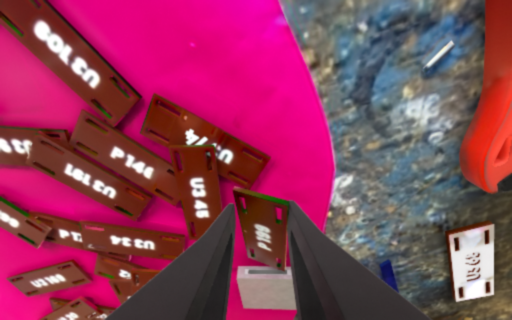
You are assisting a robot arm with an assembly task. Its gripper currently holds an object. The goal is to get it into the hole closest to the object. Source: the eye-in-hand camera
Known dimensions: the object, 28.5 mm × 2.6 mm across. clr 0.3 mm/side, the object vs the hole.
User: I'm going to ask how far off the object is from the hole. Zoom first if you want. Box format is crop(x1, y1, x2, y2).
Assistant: crop(210, 130, 370, 290)
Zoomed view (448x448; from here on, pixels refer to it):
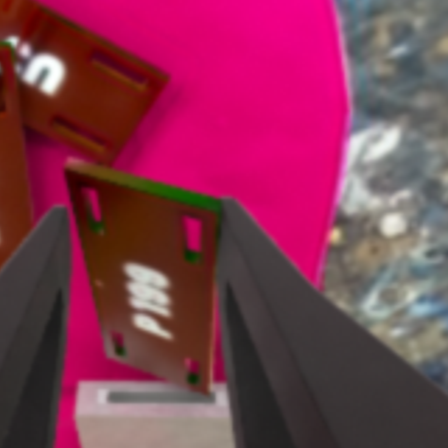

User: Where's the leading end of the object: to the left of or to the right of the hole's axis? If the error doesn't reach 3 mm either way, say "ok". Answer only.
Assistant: ok

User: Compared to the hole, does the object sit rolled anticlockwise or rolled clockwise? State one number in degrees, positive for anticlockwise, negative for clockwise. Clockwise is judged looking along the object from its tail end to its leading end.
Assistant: -20

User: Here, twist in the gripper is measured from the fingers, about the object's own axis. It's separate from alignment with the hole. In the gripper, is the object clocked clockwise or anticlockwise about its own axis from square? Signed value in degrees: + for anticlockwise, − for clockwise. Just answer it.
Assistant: -21

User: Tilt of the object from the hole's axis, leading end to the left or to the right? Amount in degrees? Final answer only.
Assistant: 1 deg right

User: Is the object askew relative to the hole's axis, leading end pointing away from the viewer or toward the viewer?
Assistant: Away

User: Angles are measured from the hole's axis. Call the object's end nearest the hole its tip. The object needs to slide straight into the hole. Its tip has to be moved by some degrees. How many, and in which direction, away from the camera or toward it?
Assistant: 7 degrees, toward the camera.

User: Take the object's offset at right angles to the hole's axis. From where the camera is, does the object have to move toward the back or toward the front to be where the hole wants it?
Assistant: front
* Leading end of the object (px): (158, 371)
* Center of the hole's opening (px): (161, 397)
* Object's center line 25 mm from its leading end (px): (153, 328)
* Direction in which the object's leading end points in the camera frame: [0.07, 0.73, 0.68]
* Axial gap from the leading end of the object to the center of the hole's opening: 9.4 mm
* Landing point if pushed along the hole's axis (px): (159, 389)
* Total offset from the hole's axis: 2.1 mm
